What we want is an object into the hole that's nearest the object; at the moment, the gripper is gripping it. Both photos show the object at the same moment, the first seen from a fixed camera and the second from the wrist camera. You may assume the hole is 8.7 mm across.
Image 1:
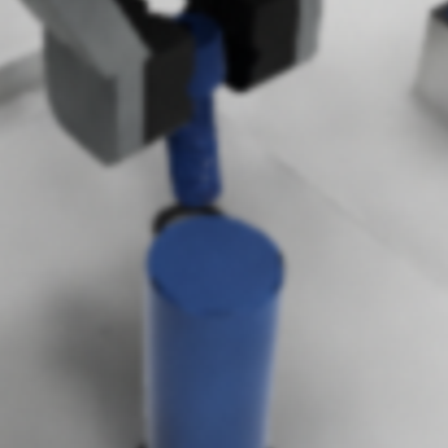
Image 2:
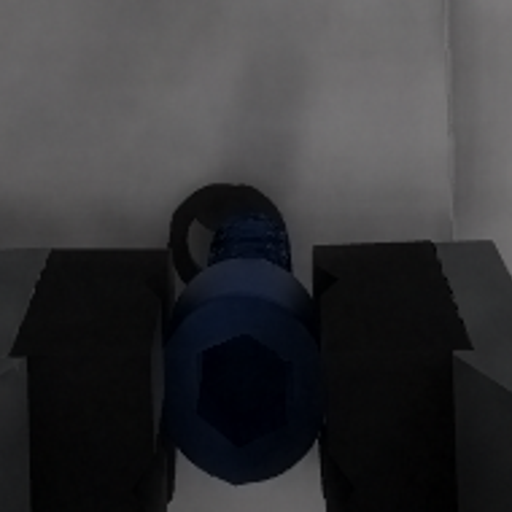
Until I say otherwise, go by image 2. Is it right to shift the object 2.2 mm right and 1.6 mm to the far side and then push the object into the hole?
Not yet. That move goes the wrong way. Tilt the object's back end 2.8° right and 11.1° to the far side, pivoting on its leading end. Move the object 2.2 mm left and 1.6 mm to the far side. Then slide it straight in.
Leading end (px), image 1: (197, 192)
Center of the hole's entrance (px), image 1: (192, 228)
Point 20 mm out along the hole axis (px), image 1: (199, 130)
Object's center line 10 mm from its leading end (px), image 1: (190, 139)
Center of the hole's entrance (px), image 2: (228, 241)
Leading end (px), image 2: (250, 252)
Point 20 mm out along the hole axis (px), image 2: (232, 363)
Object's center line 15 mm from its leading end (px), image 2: (246, 311)
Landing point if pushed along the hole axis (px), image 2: (247, 225)
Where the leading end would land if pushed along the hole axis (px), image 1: (195, 217)
